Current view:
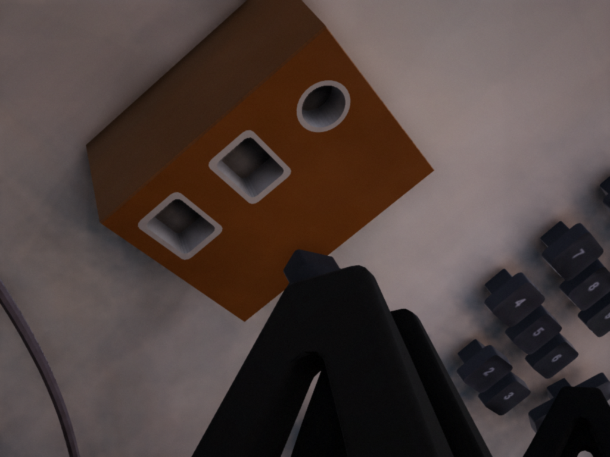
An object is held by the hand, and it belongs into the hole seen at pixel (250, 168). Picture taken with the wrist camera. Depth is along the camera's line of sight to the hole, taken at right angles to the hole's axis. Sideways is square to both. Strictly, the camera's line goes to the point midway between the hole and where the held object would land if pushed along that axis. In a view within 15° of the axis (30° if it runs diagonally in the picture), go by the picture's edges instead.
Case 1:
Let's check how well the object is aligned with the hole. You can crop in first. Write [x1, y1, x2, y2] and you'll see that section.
[180, 70, 420, 310]
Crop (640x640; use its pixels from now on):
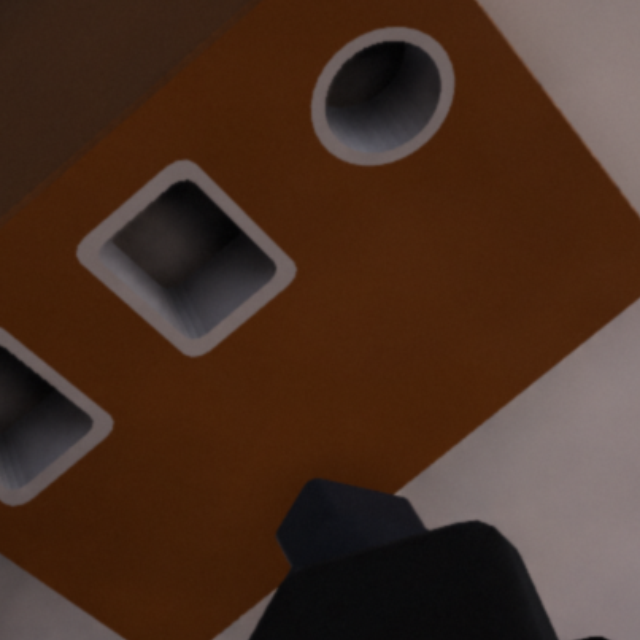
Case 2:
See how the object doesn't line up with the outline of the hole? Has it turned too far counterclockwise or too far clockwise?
counterclockwise
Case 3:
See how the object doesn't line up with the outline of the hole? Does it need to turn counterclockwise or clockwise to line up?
clockwise
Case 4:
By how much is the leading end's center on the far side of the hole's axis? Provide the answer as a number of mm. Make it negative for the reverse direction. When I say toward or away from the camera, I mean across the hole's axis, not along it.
9.7
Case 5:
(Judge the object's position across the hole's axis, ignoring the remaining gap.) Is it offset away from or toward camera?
Away
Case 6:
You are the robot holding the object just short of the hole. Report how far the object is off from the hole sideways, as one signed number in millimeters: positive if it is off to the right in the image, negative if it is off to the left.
+1.2 mm
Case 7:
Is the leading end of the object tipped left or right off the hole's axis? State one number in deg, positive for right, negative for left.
-1.8
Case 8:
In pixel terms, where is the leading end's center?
(343, 519)
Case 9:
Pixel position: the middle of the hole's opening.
(189, 262)
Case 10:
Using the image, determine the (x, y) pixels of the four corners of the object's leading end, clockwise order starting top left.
(309, 475), (413, 499), (374, 560), (270, 540)
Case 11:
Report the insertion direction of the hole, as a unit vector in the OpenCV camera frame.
[-0.33, -0.59, 0.74]
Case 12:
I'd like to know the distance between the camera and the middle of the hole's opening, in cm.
13.0 cm
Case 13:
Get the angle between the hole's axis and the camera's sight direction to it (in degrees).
36.0
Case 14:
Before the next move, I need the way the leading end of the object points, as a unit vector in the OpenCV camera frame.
[-0.36, -0.59, 0.73]
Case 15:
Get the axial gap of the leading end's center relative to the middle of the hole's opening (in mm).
20.4
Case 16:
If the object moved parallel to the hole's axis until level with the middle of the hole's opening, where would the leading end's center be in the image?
(252, 347)
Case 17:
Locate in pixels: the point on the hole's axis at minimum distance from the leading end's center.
(276, 432)
